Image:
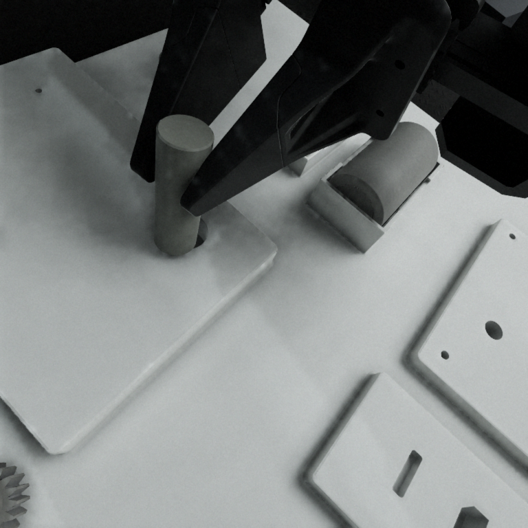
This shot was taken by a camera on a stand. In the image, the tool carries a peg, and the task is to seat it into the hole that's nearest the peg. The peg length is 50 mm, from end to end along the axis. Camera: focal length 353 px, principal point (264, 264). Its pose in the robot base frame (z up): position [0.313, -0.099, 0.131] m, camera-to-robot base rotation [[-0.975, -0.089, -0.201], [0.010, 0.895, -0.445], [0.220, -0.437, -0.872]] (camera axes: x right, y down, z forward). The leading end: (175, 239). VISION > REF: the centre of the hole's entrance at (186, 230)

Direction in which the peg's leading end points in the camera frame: [-0.26, 0.56, 0.79]
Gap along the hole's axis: 2.9 mm

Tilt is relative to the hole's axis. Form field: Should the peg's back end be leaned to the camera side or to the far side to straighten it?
The back end should be leaned 8° to the camera side.

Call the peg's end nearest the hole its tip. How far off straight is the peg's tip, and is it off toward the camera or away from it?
8°, toward the camera

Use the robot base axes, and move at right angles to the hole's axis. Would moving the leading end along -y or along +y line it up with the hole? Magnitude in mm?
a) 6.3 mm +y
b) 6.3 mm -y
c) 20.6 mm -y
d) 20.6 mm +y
b

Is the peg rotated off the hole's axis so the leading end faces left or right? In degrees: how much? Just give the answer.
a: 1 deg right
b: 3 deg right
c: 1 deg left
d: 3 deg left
d

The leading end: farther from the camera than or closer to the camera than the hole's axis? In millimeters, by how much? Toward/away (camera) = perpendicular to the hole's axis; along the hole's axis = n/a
6.0 mm closer

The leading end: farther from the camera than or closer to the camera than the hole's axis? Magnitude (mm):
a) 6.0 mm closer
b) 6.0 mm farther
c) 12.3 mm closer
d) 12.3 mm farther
a

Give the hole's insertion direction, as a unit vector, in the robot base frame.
[0.00, 0.00, -1.00]

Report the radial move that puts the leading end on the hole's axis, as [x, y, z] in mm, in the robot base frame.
[-4.0, -6.3, 0.0]
